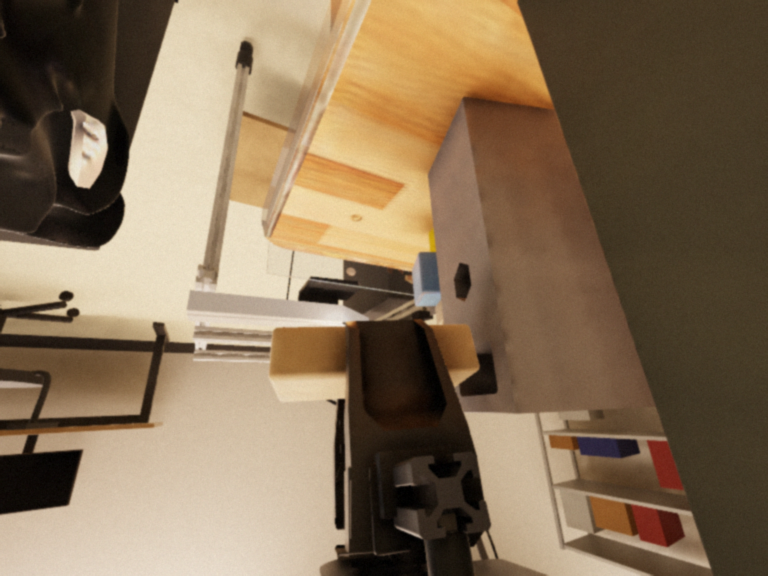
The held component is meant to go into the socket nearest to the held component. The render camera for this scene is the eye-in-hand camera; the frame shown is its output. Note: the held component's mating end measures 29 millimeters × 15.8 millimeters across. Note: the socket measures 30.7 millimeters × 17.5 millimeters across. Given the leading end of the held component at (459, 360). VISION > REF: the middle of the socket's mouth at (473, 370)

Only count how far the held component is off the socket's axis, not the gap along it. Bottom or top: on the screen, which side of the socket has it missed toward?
top
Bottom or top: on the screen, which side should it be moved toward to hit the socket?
bottom
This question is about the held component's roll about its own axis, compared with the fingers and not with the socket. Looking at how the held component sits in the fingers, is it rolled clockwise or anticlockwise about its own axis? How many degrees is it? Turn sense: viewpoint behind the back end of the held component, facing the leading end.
Clockwise, 1°
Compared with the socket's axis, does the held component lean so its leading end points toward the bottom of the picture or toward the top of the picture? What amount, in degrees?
Up, 1°
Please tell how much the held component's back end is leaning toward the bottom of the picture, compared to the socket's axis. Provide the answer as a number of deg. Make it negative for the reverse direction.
+1
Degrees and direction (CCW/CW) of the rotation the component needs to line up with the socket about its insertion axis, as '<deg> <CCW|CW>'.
11 CW
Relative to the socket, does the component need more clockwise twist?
Yes.
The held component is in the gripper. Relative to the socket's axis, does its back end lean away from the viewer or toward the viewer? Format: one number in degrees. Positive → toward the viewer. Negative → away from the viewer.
0
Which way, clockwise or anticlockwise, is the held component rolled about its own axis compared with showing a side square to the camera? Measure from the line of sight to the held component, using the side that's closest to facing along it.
Anticlockwise
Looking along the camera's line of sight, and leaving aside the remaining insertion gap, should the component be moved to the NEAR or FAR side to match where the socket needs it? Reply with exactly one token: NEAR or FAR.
FAR
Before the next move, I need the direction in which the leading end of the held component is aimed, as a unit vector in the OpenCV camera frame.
[0.98, 0.01, 0.19]
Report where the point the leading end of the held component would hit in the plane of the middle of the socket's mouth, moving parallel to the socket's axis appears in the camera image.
(483, 359)
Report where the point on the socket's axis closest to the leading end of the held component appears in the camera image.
(451, 371)
